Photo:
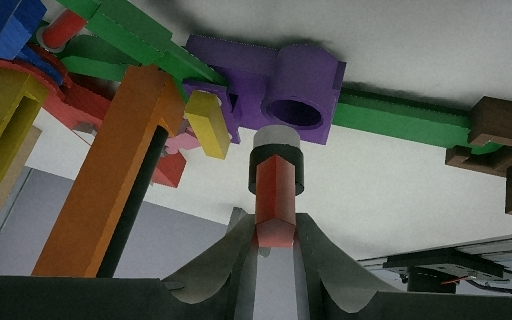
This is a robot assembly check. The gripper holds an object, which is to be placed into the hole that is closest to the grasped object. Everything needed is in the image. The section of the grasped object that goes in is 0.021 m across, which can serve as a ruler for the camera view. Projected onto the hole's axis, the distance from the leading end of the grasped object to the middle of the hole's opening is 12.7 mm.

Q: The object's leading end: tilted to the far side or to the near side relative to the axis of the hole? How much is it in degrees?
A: 5° to the far side
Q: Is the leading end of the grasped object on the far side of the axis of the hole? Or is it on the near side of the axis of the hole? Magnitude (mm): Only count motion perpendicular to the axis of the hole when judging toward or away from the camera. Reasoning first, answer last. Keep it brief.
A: Leading end at (276, 134), hole at (294, 115)
Gap along the axis ≈ 12.7 mm
Pushed straight in, it lands at (283, 110)
Its miss has a component of 2.1 px to the near side
Scale that way ≈ 1.01 px/mm
Offset = 2.1 / 1.01 = 2.1 mm
Final answer: 2.1 mm to the near side
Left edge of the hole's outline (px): (266, 108)
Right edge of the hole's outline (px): (322, 123)
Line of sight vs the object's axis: 61°
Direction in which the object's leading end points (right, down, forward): [0.04, -0.91, 0.42]
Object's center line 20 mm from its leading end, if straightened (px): (265, 175)
